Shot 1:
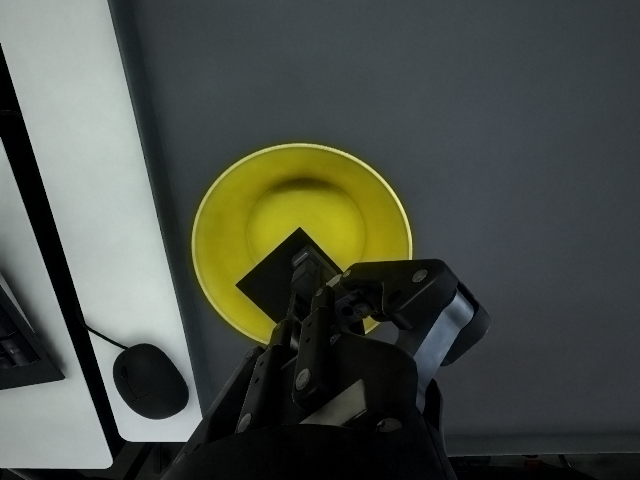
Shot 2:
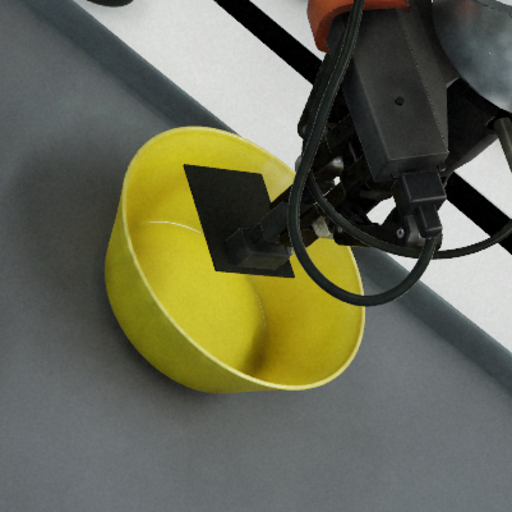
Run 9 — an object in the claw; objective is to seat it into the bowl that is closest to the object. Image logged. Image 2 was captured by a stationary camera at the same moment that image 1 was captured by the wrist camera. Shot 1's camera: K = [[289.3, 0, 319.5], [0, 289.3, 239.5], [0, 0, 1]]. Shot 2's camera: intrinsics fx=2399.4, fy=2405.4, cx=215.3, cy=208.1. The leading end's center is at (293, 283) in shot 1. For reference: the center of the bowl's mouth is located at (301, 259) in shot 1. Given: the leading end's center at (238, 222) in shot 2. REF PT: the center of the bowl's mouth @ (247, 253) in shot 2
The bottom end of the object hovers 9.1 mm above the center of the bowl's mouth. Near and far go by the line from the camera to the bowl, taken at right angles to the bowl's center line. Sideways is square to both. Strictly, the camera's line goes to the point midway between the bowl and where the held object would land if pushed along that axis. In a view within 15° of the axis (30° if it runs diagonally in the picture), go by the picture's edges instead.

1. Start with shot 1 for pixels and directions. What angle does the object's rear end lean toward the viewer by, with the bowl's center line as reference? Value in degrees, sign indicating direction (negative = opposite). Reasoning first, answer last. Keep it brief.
If it were straight, the object would be seen about 26° from end-on
It's seen about 26° from end-on
Its rear end leans 26 - 26 = 0°
=> 0

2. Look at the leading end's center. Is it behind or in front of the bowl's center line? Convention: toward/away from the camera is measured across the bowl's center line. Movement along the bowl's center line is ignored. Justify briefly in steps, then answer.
Shot 1: leading end at (293, 283), bowl at (301, 259)
Shot 2: leading end at (238, 222), bowl at (247, 253)
Let g be the gap along the axis, d the offset away from shot 1's camera, and s the offset to the right in shot 1
s ≈ -1.7 mm
In shot 1 it looks 19.6 mm out along the axis: 0.37 g + 0.93 d + 0.01 s = 19.6
In shot 2 it looks 7.7 mm out along the axis: 0.77 g - 0.02 d - 0.64 s = 7.7
Solving: g = 9.0 mm, d = 17.5 mm
=> Behind

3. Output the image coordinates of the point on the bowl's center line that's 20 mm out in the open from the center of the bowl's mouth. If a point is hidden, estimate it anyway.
(299, 269)

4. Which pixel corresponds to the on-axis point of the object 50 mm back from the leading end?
(285, 317)

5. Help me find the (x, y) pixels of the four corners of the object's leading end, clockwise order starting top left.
(235, 284), (299, 226), (352, 281), (288, 333)

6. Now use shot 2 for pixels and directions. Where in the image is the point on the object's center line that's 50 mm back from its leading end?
(290, 178)

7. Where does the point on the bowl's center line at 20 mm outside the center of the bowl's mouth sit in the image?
(267, 236)

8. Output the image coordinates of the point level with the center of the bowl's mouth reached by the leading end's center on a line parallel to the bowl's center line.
(228, 229)

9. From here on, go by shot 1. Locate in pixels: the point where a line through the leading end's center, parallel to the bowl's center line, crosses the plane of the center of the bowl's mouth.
(295, 278)
